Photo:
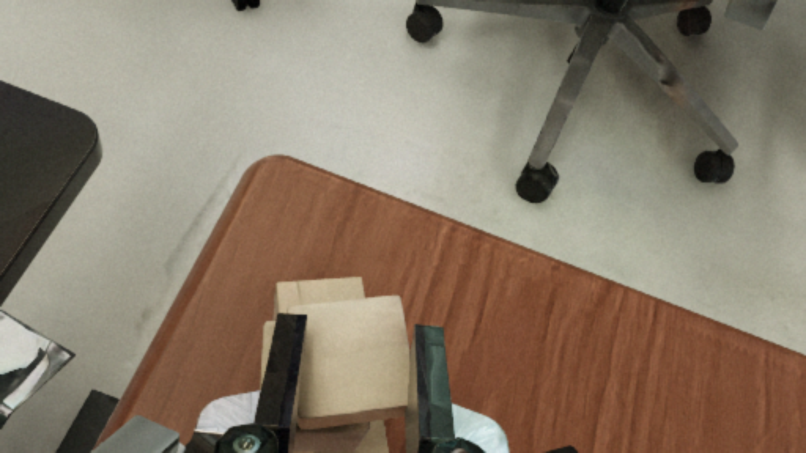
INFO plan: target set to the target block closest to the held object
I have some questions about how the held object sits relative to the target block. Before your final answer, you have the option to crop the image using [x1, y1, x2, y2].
[220, 153, 520, 453]
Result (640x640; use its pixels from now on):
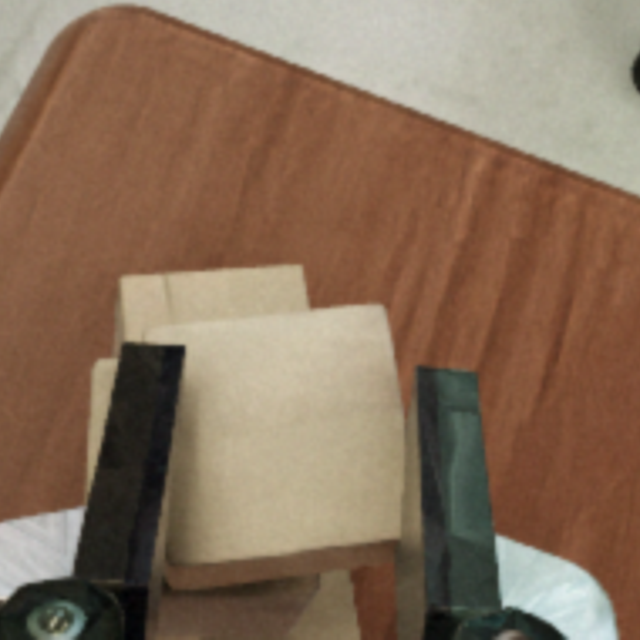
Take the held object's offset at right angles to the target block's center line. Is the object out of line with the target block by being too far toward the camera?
No
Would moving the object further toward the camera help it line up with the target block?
Yes
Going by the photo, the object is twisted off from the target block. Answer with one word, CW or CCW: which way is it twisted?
CCW
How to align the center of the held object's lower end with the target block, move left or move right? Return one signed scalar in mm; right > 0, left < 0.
-7.6
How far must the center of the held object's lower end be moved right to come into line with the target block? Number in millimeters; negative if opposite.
-7.6
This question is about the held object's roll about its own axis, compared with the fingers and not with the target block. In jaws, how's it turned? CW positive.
-12°
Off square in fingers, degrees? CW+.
-12°
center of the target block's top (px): (205, 471)
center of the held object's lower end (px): (274, 461)
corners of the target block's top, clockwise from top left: (92, 355), (317, 361), (323, 594), (80, 595)
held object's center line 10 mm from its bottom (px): (277, 438)
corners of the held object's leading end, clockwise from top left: (143, 365), (373, 339), (409, 561), (164, 595)
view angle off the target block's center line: 17°
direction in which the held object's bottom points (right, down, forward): [-0.11, 0.46, 0.88]
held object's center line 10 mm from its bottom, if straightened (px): (285, 436)
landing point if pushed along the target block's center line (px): (269, 472)
